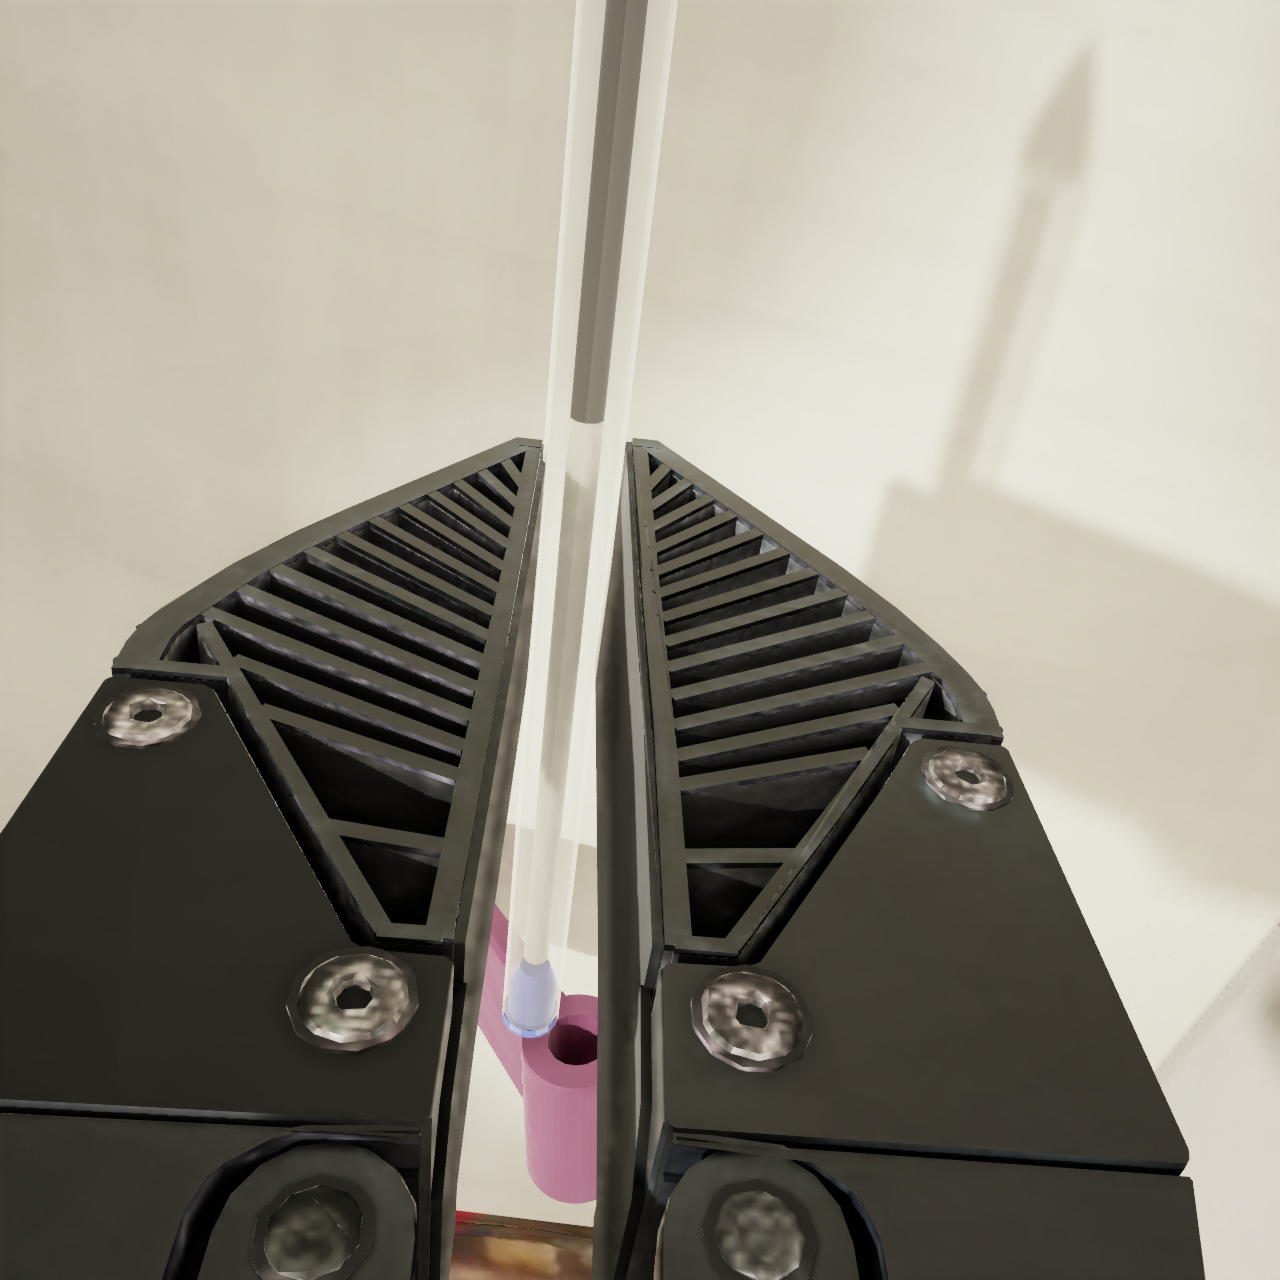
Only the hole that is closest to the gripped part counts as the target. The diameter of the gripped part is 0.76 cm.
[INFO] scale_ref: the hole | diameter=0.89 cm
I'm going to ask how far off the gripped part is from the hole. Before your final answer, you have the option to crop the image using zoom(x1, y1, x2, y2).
zoom(360, 810, 790, 1240)
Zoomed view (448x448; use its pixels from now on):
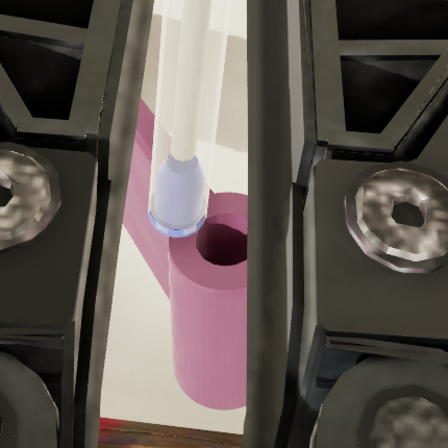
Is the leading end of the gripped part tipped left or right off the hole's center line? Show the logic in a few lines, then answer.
Leading end at (176, 217)
30 mm back along its center line: (192, 52)
If it were straight, that would be at (171, 51)
The difference has a component of 21.6 px right
At about 8.65 px/mm, that's 21.6 / 8.65 = 2.5 mm
Its rear end leans asin(2.5 / 30) = 5° that way, so its leading end points left
Answer: left
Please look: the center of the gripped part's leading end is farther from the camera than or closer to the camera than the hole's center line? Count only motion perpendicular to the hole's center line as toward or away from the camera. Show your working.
Leading end at (176, 217), hole at (226, 238)
Gap along the axis ≈ 13.7 mm
Pushed straight in, it lands at (179, 281)
Its miss has a component of 40.7 px closer to the camera
Scale that way ≈ 6.22 px/mm
Offset = 40.7 / 6.22 = 6.5 mm
Answer: closer
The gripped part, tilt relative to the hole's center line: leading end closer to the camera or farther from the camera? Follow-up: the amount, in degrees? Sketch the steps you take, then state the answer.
If it were straight, the gripped part would be seen about 38° from end-on
It's seen about 37° from end-on
Its rear end leans 38 - 37 = 1° closer to the camera, so its leading end points farther from the camera
Answer: farther, 1 deg
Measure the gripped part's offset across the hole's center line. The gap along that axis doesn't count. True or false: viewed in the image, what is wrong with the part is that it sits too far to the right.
False
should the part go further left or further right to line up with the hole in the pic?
further right
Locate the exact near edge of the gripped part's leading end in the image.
(176, 242)
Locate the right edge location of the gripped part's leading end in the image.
(206, 217)
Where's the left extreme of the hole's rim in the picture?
(194, 240)
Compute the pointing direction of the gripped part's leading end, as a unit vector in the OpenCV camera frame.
[-0.12, 0.83, 0.55]
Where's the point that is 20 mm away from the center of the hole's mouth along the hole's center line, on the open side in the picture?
(226, 143)
